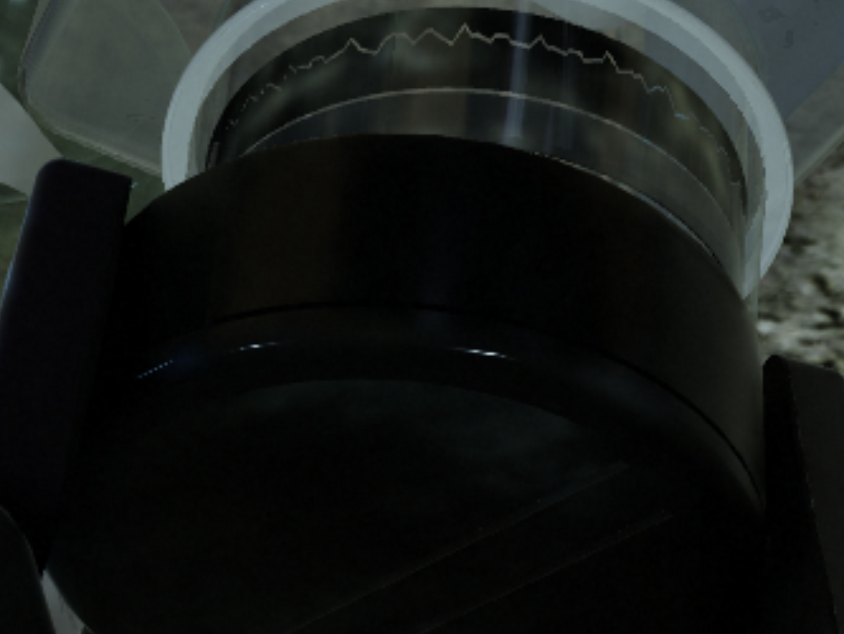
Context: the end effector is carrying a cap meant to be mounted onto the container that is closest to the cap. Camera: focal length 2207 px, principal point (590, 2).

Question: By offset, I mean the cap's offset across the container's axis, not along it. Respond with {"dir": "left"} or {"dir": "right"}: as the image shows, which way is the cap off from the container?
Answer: {"dir": "left"}
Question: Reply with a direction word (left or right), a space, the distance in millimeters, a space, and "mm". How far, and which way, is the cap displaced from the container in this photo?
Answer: left 3.1 mm
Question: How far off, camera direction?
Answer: 2.2 mm too close to the camera.
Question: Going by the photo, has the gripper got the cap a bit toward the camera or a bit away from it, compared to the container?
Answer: A bit toward the camera, 2.2 mm.
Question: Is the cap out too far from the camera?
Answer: No
